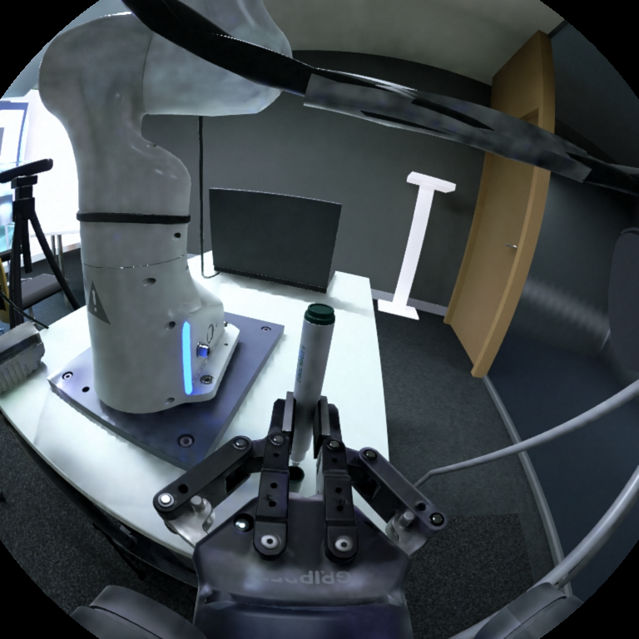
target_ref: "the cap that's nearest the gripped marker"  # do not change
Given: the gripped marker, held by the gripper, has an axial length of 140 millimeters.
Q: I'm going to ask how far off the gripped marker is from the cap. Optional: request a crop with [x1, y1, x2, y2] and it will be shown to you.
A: [240, 430, 340, 530]
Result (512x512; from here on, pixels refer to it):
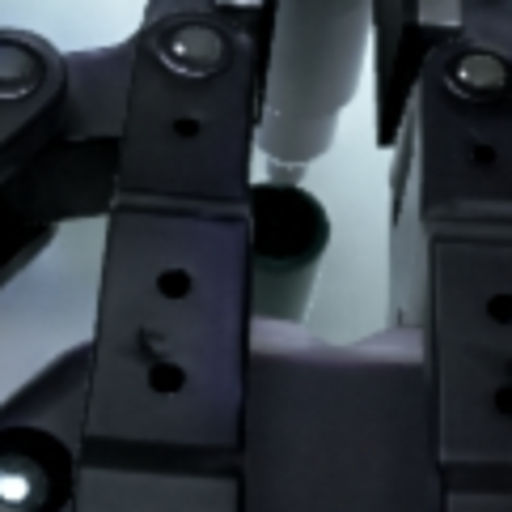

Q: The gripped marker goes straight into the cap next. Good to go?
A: No. Shift the gripped marker 6.1 mm to the near side. Then slide it straight in.
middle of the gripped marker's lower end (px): (283, 181)
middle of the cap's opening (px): (276, 223)
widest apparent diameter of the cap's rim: 87 px
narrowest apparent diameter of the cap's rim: 70 px
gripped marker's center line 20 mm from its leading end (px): (294, 111)
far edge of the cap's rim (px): (283, 188)
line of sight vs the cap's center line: 32°
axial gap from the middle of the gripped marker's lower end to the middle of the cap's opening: 3.5 mm
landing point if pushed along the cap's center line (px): (281, 192)
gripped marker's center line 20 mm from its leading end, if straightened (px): (296, 111)
